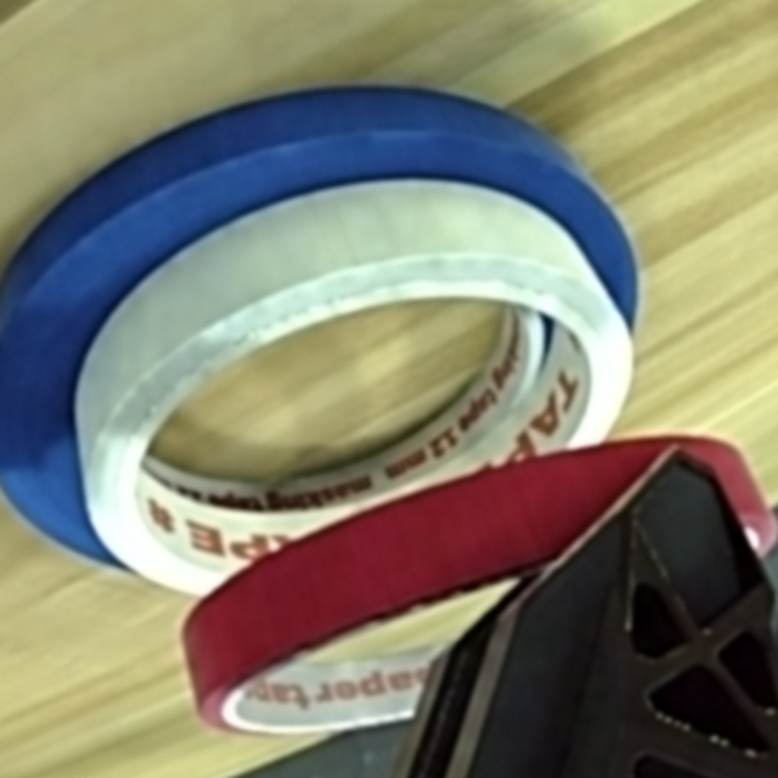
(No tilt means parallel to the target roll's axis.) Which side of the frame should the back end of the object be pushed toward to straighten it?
Right
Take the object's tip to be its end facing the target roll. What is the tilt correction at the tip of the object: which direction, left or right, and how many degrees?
Left, 4°
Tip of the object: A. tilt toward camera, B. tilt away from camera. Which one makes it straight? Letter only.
B
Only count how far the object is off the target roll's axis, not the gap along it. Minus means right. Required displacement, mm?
7 mm
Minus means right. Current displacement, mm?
-7 mm
